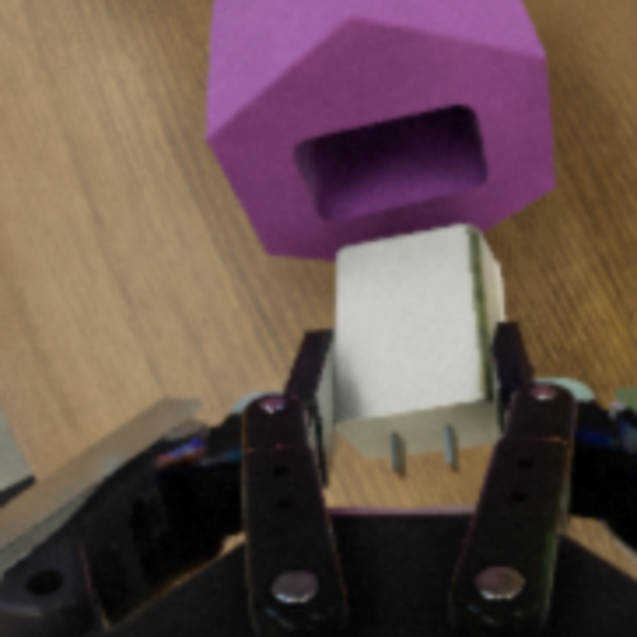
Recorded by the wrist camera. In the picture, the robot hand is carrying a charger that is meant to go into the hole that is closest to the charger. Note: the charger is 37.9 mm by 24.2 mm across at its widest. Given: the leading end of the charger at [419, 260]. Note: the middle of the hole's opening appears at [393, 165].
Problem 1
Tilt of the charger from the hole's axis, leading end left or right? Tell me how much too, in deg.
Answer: 7.8 deg right

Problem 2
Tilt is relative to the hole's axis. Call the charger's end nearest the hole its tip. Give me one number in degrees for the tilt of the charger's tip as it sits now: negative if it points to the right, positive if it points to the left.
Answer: -7.8°

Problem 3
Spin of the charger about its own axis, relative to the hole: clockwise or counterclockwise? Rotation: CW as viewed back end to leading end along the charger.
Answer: Counterclockwise

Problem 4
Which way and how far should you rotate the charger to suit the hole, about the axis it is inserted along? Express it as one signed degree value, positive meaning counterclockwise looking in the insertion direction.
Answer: -8.7°

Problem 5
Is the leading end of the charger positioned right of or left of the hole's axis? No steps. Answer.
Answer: Right

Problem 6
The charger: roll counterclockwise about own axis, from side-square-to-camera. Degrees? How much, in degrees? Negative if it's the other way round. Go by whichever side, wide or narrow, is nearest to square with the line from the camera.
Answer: +18.0

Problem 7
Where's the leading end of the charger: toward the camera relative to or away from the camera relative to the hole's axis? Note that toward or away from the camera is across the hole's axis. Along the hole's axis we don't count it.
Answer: Away

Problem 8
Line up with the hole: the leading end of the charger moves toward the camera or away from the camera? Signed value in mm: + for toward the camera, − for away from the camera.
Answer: +28.7

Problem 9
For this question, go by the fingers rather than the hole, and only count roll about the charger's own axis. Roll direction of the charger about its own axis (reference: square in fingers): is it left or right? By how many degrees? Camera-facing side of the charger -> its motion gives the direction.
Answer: 16.6 deg left
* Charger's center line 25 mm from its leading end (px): [421, 344]
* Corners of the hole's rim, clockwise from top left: [287, 144], [475, 98], [490, 184], [321, 224]
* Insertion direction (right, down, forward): [-0.15, -0.79, 0.59]
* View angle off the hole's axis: 46.1 deg
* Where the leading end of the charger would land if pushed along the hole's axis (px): [414, 239]
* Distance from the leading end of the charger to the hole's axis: 28.7 mm
